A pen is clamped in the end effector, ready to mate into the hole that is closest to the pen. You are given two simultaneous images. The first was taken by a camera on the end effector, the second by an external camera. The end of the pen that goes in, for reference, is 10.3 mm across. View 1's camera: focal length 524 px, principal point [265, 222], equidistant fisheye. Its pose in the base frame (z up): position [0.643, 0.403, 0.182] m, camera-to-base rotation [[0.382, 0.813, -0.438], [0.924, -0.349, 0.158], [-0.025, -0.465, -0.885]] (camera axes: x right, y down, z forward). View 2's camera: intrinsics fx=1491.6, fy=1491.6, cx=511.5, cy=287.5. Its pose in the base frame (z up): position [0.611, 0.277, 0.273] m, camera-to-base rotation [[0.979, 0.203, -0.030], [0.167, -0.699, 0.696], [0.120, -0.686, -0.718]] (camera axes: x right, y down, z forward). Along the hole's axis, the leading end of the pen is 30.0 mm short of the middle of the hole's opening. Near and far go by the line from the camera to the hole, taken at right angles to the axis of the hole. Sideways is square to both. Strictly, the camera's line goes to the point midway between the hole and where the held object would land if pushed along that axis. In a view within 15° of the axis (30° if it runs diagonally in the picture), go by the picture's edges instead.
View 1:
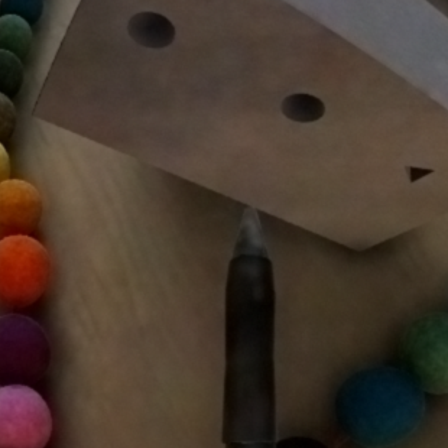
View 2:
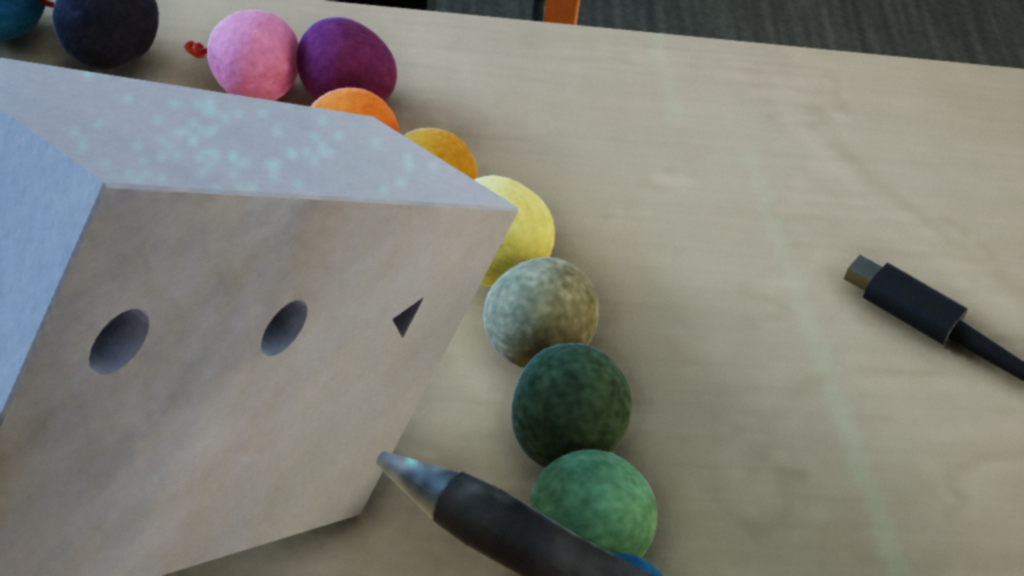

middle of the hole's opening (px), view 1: [302, 108]
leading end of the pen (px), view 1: [250, 209]
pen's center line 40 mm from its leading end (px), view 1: [251, 392]
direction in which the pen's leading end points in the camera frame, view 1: [-0.02, -0.88, 0.47]
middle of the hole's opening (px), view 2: [284, 328]
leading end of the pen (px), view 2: [379, 457]
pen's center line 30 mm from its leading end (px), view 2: [541, 549]
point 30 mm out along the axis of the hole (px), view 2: [418, 424]
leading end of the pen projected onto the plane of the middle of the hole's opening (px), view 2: [244, 357]
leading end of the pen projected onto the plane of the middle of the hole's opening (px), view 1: [264, 104]
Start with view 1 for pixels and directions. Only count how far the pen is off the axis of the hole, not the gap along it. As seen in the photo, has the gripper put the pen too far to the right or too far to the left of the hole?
It has put it too far to the left.
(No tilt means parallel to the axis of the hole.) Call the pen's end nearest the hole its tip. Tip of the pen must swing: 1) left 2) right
2
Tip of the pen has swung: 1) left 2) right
1
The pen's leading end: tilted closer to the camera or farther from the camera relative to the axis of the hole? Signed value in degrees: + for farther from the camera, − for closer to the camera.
1
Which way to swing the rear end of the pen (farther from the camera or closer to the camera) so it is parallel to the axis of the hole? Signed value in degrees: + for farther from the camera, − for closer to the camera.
1
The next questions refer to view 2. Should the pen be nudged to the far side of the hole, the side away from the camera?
Yes
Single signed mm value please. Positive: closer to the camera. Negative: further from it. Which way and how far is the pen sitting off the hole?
5
